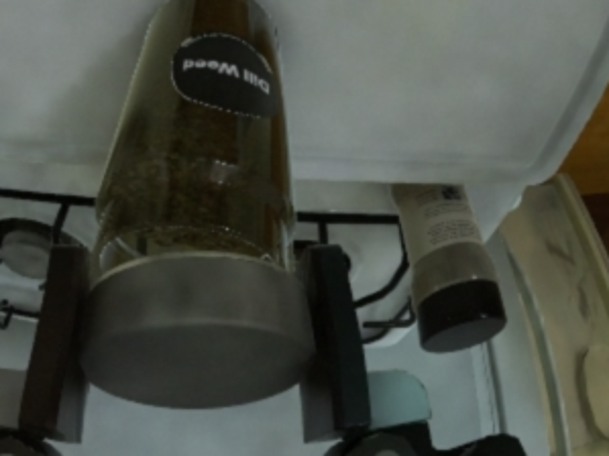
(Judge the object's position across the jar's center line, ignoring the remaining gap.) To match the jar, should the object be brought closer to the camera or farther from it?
Closer

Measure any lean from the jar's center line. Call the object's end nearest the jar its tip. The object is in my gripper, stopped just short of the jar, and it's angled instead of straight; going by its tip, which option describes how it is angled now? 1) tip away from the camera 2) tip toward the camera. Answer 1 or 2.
1

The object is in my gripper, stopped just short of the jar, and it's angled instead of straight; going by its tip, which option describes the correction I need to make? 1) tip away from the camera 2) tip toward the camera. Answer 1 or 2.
2

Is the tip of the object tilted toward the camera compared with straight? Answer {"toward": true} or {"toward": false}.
{"toward": false}

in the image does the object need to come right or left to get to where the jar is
left

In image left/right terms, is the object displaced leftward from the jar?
No

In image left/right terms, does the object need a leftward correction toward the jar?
Yes

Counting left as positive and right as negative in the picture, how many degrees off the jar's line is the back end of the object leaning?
-6°

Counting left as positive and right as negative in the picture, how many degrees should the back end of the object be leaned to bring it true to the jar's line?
6°
